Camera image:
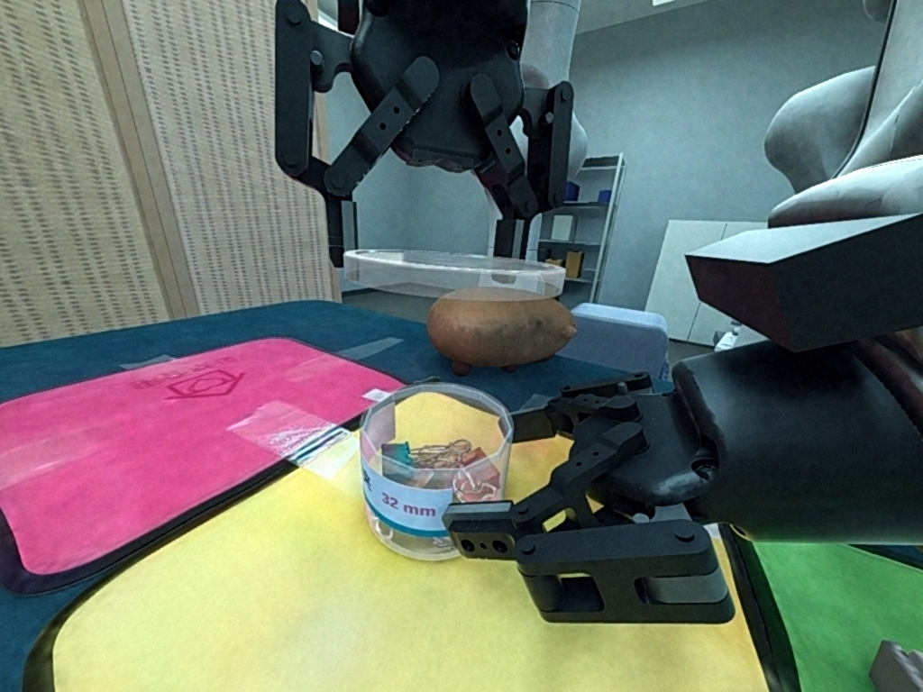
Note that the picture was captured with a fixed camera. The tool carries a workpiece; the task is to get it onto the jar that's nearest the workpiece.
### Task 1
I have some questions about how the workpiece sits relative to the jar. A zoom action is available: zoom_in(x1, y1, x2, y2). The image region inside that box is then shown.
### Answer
zoom_in(300, 180, 750, 630)
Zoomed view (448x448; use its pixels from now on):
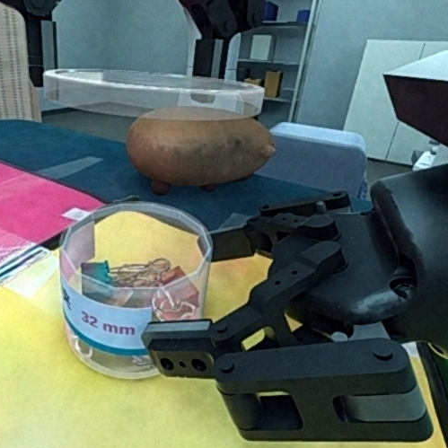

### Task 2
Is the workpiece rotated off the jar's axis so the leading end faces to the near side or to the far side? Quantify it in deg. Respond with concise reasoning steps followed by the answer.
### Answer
If it were straight, the workpiece would be seen about 82° from end-on
It's seen about 83° from end-on
Its top leans 83 - 82 = 1° to the far side, so its leading end points to the near side
=> 1 deg to the near side

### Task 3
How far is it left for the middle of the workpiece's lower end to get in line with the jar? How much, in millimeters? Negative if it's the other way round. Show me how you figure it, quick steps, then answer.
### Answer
Leading end at [154, 98], jar at [137, 237]
Gap along the axis ≈ 88.8 mm
Pushed straight on, it lands at [146, 252]
Its miss has a component of 9.8 px right
Scale that way ≈ 1.65 px/mm
Offset = 9.8 / 1.65 = 5.9 mm
=> 5.9

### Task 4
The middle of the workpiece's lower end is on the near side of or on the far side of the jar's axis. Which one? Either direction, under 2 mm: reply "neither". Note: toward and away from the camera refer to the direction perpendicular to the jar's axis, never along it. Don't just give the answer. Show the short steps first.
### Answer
Leading end at [154, 98], jar at [137, 237]
Gap along the axis ≈ 88.8 mm
Pushed straight on, it lands at [146, 252]
Its miss has a component of 14.6 px to the near side
Scale that way ≈ 0.98 px/mm
Offset = 14.6 / 0.98 = 14.9 mm
=> near side

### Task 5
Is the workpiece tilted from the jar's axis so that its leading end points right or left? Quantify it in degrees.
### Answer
1 deg left

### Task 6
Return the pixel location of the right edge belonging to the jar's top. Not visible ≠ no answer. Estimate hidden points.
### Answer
[208, 239]

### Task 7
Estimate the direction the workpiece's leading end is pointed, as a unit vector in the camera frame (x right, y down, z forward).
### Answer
[-0.07, 0.94, 0.34]

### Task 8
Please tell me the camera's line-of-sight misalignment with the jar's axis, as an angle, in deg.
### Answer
56

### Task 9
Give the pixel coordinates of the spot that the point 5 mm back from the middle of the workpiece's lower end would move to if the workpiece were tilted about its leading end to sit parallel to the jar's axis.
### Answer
[154, 88]
